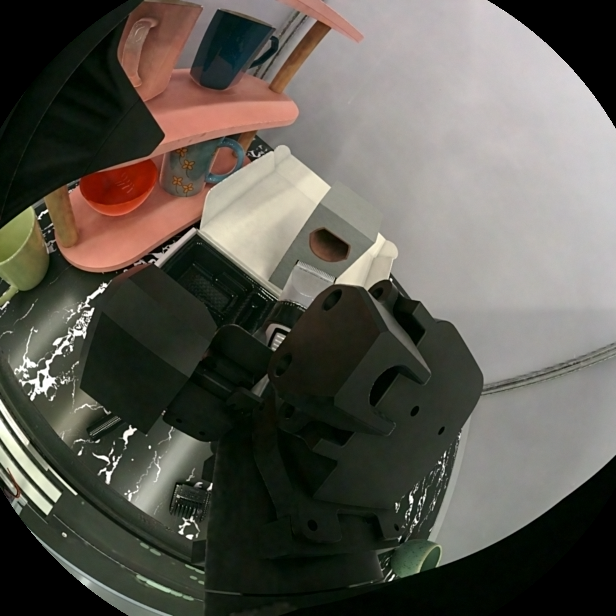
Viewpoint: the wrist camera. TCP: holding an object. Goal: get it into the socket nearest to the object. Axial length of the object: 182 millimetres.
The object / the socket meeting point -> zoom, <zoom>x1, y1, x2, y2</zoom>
<zoom>180, 180, 400, 400</zoom>
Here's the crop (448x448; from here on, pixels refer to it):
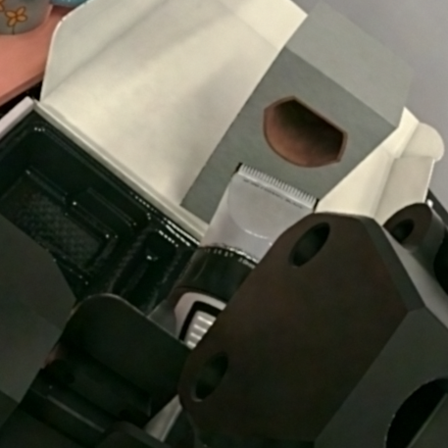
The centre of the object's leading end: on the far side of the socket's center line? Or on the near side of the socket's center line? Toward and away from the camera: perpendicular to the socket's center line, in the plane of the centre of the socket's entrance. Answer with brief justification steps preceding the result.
Leading end at (280, 179), socket at (302, 134)
Gap along the axis ≈ 31.9 mm
Pushed straight in, it lands at (300, 141)
Its miss has a component of 6.8 px to the far side
Scale that way ≈ 1.49 px/mm
Offset = 6.8 / 1.49 = 4.6 mm
Answer: far side
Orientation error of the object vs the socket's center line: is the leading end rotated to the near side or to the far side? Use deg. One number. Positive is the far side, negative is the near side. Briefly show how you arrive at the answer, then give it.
If it were straight, the object would be seen about 45° from end-on
It's seen about 49° from end-on
Its back end leans 49 - 45 = 4° to the far side, so its leading end points to the near side
Answer: -4
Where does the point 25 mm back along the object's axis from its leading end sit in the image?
(261, 217)
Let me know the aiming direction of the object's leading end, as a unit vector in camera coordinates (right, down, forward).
[0.36, -0.77, 0.53]
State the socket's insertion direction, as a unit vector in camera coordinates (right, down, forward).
[0.35, -0.73, 0.58]
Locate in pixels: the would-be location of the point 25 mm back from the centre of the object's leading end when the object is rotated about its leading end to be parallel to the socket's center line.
(261, 215)
